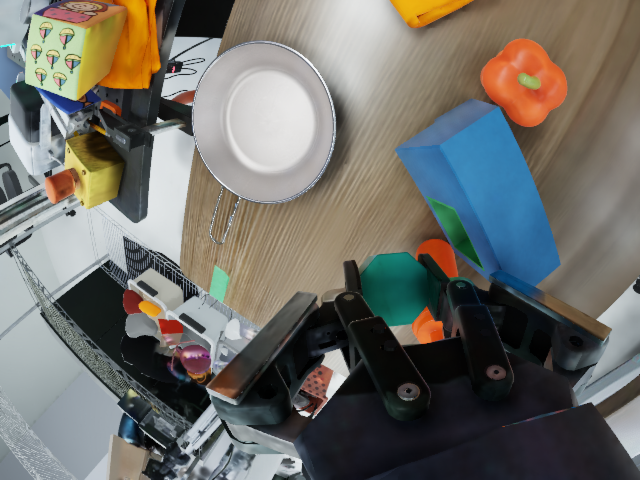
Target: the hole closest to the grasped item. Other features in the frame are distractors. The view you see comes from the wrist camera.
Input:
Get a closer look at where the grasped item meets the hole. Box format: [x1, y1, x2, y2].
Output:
[330, 140, 540, 350]
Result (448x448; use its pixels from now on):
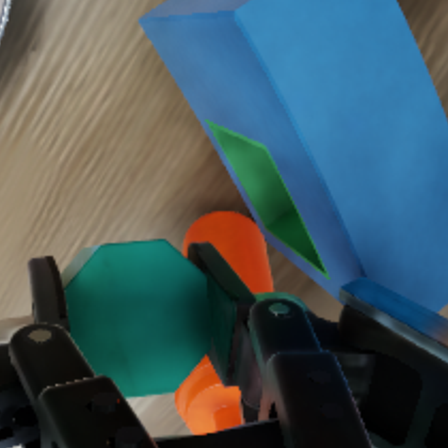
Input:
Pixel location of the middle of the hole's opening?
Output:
[266, 194]
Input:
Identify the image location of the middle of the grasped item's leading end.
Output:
[168, 259]
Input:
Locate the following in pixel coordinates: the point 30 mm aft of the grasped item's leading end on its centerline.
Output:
[96, 346]
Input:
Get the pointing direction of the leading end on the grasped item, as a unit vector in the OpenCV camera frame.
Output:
[0.65, -0.76, 0.03]
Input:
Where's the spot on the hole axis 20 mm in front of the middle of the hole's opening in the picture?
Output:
[207, 234]
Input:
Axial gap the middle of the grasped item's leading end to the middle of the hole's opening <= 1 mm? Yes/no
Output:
No
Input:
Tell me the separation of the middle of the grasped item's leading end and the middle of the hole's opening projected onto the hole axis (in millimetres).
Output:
32.8 mm
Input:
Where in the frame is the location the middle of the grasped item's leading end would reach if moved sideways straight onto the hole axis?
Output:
[168, 260]
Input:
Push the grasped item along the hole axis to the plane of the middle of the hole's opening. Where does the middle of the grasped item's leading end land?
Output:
[267, 192]
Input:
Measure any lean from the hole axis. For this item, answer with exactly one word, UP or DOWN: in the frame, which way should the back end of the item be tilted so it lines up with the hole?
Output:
UP
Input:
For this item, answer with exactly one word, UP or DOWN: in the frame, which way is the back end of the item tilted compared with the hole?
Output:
DOWN
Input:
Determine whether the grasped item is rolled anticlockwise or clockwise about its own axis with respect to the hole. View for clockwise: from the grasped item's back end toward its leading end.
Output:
Anticlockwise
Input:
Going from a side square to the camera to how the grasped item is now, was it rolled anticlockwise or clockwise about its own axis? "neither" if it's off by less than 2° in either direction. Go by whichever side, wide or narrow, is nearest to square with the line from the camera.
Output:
Clockwise
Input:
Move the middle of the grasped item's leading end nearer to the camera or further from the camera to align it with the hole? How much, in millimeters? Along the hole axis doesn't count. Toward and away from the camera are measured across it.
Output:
Unclear from this view: somewhere between 2.0 mm nearer and 10.0 mm further. I'd look again from closer, or from another side.
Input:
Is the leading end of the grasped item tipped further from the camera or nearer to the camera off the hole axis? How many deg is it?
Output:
Further, 8°
